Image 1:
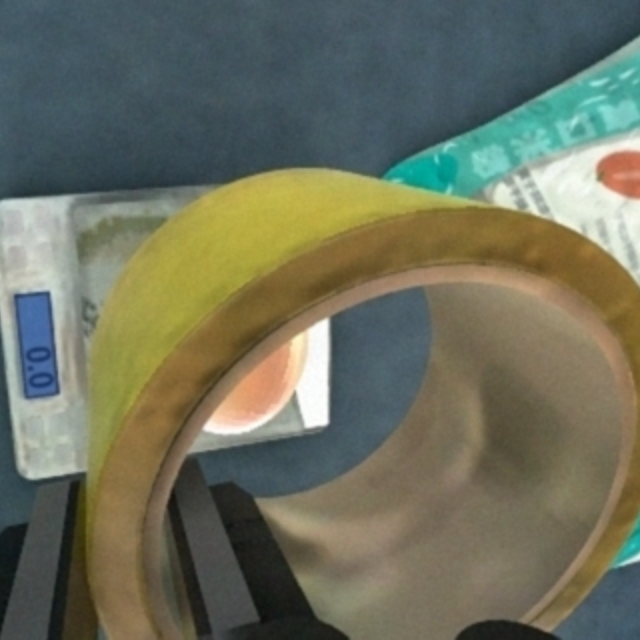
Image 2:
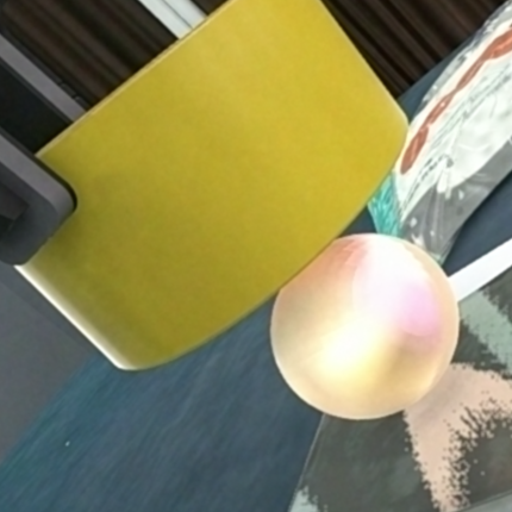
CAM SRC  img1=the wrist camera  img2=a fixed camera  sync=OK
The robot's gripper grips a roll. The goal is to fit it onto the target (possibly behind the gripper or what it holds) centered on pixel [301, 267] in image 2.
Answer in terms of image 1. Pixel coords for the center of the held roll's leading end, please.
(289, 368)
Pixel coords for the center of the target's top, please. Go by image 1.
(252, 369)
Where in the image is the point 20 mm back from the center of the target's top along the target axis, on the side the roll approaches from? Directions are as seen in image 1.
(276, 395)
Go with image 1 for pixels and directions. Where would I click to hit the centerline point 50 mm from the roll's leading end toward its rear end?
(400, 509)
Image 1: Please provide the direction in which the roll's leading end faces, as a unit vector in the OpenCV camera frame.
[-0.20, -0.31, 0.93]
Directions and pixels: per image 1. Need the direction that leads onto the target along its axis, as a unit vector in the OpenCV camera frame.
[-0.20, -0.15, 0.97]
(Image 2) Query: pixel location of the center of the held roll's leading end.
(258, 227)
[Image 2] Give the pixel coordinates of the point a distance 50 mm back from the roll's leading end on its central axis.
(136, 86)
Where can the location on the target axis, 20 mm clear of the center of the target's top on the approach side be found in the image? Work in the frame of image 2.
(247, 218)
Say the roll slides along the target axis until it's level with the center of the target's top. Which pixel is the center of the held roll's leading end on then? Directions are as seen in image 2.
(297, 262)
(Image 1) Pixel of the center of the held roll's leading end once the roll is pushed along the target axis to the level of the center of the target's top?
(270, 351)
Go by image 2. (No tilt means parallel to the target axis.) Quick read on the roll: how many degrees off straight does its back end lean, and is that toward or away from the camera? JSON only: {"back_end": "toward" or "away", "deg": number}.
{"back_end": "toward", "deg": 6}
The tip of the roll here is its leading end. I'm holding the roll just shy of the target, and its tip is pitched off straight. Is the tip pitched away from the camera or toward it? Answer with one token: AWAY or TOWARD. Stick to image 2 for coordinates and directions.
AWAY
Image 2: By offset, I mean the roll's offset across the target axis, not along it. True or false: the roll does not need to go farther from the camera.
True
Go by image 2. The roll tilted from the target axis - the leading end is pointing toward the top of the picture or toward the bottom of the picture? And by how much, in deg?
Down, 7°
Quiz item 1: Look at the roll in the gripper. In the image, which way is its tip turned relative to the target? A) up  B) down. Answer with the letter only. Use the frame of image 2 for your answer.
B
